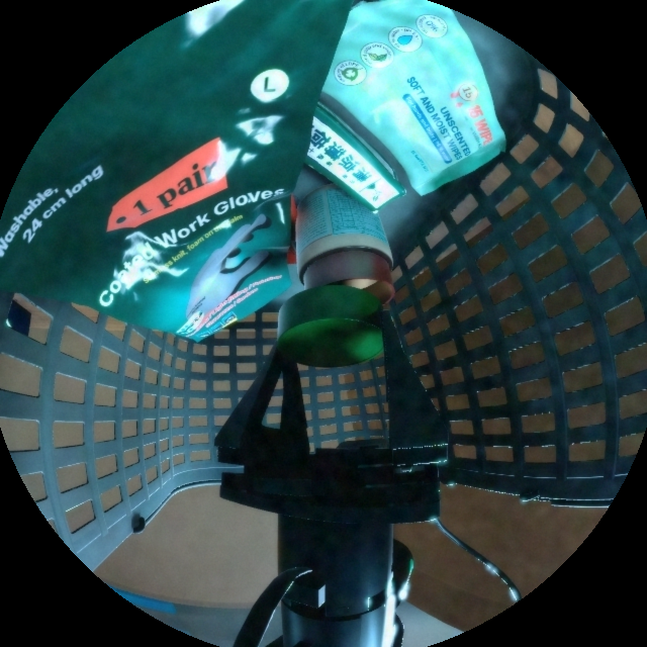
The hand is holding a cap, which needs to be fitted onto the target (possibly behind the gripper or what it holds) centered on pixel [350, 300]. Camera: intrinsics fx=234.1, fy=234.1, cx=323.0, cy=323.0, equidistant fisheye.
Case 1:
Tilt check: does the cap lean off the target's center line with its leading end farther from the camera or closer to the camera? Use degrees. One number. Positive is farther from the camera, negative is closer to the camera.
13
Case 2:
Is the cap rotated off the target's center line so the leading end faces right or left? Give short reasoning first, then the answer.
Leading end at (331, 319)
20 mm back along its center line: (333, 347)
If it were straight, that would be at (335, 350)
The difference has a component of 1.4 px left
At about 1.66 px/mm, that's 1.4 / 1.66 = 0.8 mm
Its rear end leans asin(0.8 / 20) = 2° that way, so its leading end points right
So: Right
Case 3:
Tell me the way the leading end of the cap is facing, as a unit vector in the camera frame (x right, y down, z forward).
[-0.03, -0.86, 0.52]
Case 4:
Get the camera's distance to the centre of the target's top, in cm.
15.4 cm
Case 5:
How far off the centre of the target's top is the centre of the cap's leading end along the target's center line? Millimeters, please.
11.6 mm
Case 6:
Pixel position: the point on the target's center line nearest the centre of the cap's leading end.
(353, 316)
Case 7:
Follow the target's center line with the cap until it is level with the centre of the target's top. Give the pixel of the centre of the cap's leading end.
(329, 302)
